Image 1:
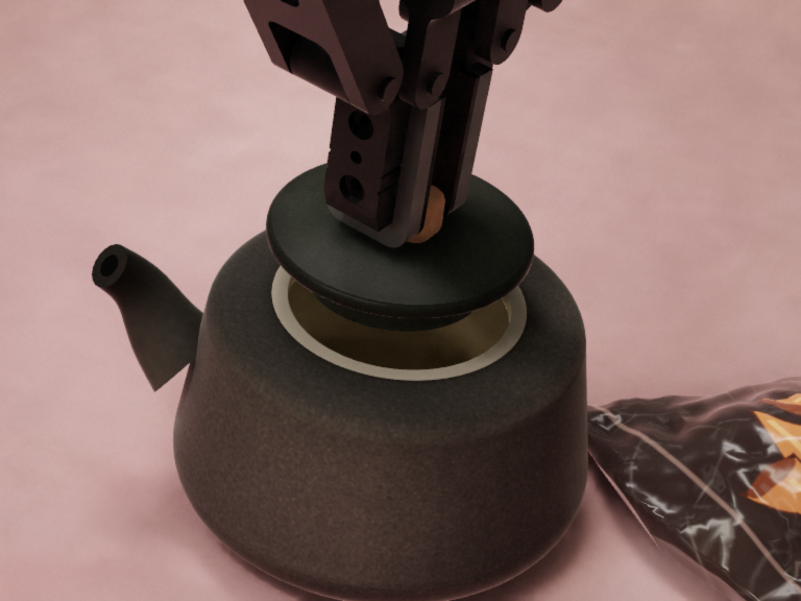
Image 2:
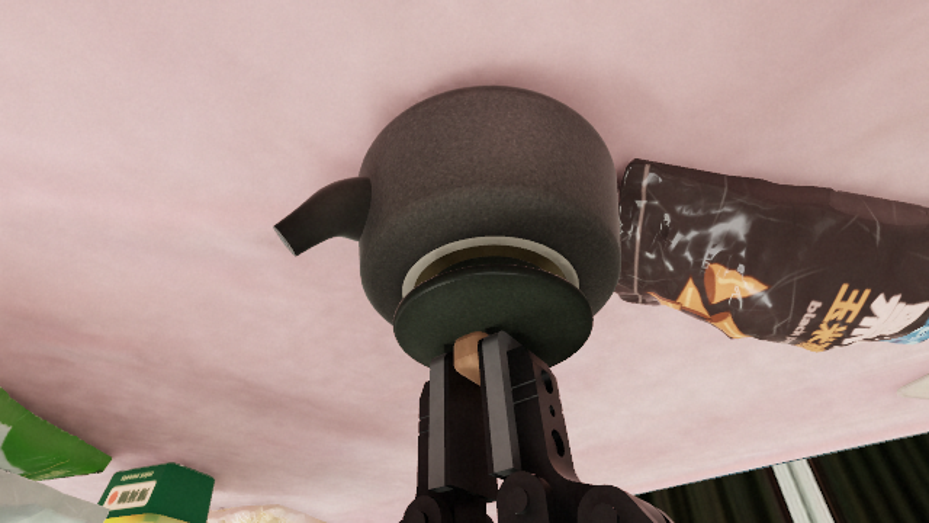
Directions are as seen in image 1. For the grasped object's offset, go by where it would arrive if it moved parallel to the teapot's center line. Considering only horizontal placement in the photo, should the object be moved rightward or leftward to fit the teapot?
It should be moved rightward.
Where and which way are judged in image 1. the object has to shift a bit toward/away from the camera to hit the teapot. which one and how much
toward, 3.7 mm
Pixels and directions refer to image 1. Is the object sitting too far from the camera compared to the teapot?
Yes
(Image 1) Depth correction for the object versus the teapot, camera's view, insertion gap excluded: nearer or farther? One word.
nearer
